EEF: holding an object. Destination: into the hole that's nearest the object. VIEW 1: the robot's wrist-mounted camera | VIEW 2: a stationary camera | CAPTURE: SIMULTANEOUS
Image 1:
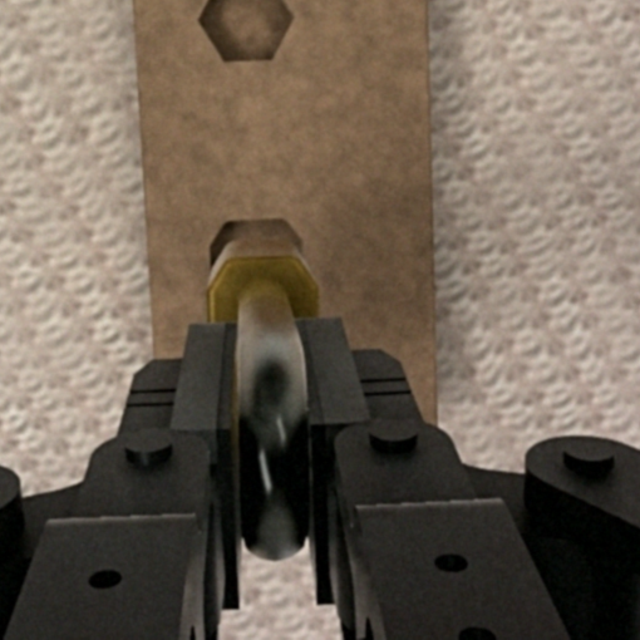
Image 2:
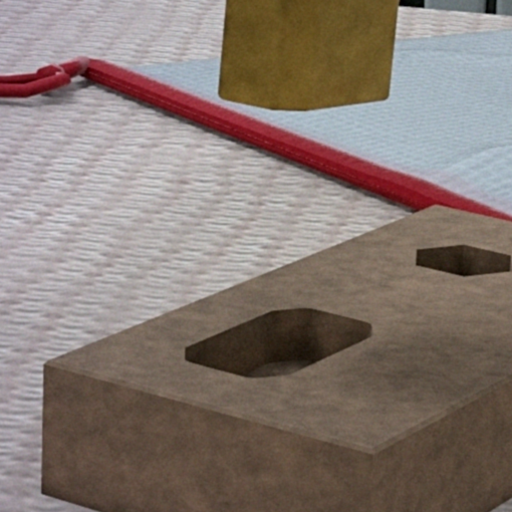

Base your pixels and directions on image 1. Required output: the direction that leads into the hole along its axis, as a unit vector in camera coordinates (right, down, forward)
[-0.03, -0.14, 0.99]

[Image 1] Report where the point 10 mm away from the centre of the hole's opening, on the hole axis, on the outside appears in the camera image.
(260, 313)

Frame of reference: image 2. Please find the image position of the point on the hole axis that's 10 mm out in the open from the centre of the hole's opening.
(283, 287)

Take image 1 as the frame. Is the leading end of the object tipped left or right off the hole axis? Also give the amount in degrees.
0.6° right

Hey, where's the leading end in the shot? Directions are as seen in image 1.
(261, 332)

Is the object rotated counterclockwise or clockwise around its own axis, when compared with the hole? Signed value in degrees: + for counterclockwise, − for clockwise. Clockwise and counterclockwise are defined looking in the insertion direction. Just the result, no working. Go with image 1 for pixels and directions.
-1.4

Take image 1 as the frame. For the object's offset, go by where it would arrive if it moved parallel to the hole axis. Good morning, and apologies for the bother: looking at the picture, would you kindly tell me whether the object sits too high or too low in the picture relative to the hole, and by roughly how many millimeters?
Too high, by 4.6 mm

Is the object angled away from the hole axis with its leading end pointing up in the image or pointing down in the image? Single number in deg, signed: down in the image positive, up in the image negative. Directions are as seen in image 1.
+5.5

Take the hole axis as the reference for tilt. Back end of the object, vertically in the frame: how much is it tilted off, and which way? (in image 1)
5.5°, up

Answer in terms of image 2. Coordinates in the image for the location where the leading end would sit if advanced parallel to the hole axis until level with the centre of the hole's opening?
(293, 334)

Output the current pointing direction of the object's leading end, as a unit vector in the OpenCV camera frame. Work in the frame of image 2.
[-0.11, 0.97, 0.23]

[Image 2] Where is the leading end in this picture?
(304, 98)

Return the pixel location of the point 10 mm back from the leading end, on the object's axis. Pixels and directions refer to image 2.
(310, 40)

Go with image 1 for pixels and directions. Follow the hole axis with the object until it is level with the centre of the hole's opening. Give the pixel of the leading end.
(256, 283)

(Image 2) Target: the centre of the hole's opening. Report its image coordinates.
(280, 341)

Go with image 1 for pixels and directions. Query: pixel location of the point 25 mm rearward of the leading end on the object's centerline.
(264, 357)

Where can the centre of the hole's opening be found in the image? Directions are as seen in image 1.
(258, 302)

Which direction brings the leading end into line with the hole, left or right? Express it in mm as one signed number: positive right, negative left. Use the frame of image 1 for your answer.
+0.6

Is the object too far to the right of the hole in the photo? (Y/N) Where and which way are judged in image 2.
Y

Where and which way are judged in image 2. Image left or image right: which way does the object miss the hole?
Image right
